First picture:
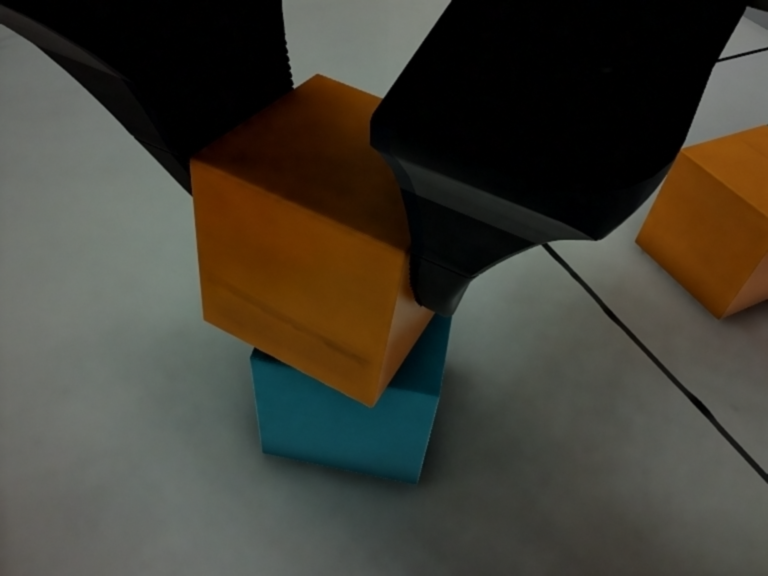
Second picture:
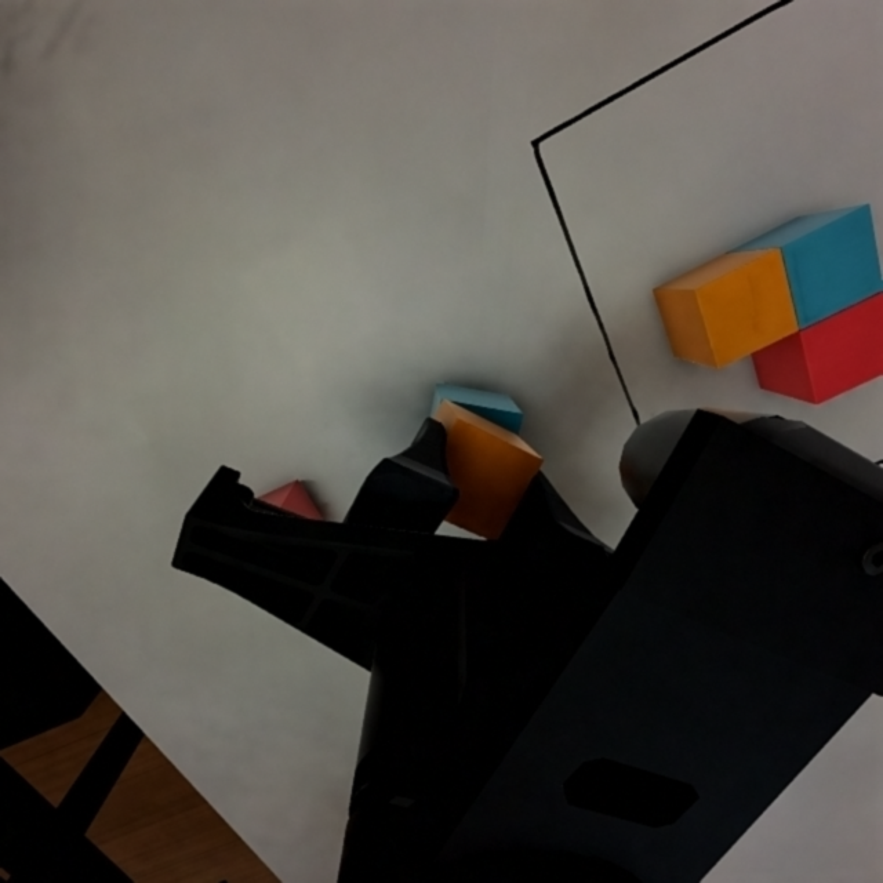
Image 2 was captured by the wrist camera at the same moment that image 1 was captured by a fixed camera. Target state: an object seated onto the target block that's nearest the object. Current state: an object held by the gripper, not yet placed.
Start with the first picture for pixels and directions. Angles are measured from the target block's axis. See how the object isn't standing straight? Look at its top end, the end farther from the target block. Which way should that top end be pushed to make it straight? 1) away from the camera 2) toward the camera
2
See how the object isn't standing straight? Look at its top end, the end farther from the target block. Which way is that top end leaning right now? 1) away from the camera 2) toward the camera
1
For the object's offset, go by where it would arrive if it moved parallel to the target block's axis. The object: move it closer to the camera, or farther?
Farther
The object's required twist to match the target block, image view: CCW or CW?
CCW
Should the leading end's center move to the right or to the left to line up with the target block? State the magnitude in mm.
right, 6.5 mm
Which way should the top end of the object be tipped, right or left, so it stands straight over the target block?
It should be tipped left.
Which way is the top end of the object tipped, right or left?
It's tipped right.
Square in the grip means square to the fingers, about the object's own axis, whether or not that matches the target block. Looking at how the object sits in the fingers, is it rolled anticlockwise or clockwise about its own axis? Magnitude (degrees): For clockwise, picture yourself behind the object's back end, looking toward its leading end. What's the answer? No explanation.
clockwise, 1°
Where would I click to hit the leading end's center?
(334, 304)
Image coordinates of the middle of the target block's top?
(363, 306)
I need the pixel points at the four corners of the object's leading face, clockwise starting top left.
(201, 320), (305, 222), (452, 289), (371, 409)
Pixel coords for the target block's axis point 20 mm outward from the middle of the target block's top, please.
(368, 242)
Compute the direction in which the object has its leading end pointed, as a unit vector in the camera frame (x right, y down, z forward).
[-0.14, 0.71, 0.69]
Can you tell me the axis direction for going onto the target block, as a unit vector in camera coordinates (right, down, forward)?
[-0.08, 0.68, 0.73]
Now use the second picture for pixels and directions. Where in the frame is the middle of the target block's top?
(474, 446)
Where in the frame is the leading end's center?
(461, 453)
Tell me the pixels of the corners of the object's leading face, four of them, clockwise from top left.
(443, 397), (517, 434), (477, 505), (404, 472)
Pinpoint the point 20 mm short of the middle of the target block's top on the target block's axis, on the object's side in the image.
(479, 461)
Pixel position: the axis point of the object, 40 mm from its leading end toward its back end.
(477, 483)
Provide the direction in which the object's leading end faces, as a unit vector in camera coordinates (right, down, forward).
[-0.12, -0.27, 0.96]
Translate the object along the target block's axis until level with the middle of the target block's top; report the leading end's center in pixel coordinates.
(460, 451)
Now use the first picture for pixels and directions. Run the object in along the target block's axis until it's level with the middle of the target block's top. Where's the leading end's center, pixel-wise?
(334, 313)
